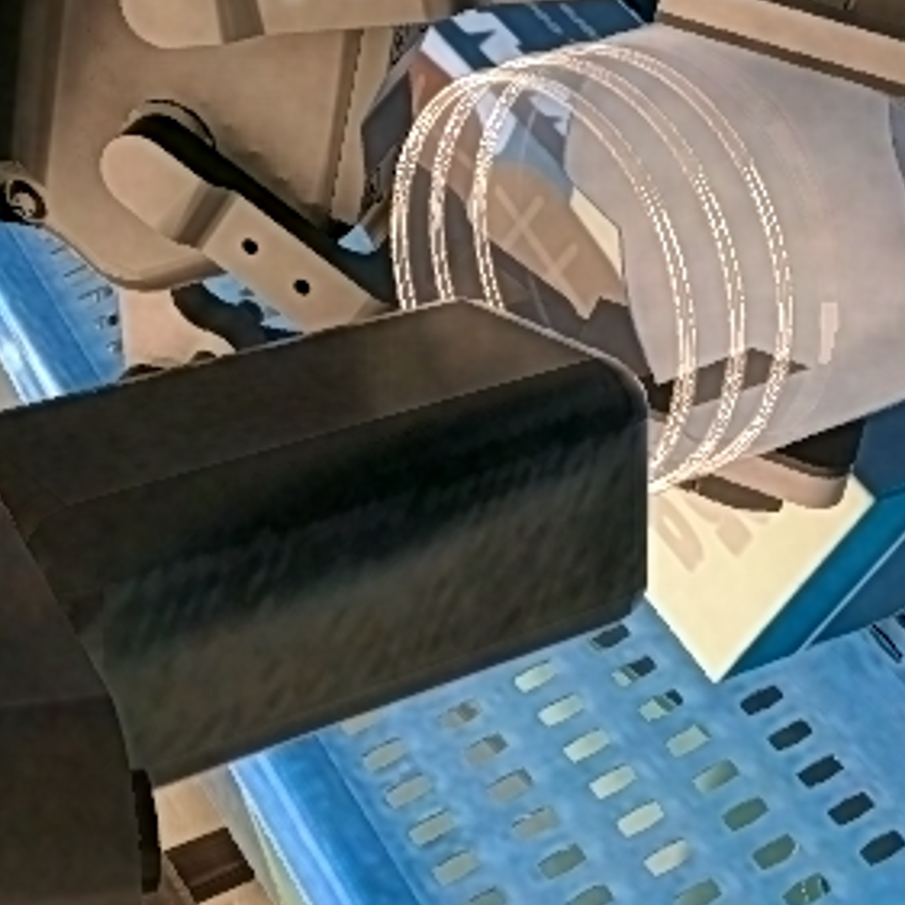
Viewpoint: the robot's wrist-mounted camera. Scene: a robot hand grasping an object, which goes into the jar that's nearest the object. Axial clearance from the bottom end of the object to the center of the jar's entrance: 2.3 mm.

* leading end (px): (562, 443)
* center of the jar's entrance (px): (523, 288)
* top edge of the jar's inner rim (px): (458, 92)
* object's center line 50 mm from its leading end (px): (183, 558)
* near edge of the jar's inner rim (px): (656, 241)
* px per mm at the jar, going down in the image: 8.7
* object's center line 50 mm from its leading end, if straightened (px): (182, 560)
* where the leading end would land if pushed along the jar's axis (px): (578, 438)
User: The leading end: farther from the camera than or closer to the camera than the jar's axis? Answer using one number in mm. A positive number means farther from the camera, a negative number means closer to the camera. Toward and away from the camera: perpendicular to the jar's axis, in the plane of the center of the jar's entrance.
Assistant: -0.9
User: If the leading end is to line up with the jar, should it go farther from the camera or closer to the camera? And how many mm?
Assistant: farther, 0.9 mm
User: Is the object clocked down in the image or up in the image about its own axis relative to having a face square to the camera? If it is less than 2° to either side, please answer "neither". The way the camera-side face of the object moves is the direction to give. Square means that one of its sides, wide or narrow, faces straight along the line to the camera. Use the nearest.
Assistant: down
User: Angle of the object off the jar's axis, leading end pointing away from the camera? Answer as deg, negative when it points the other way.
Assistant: 0
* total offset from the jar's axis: 18.1 mm
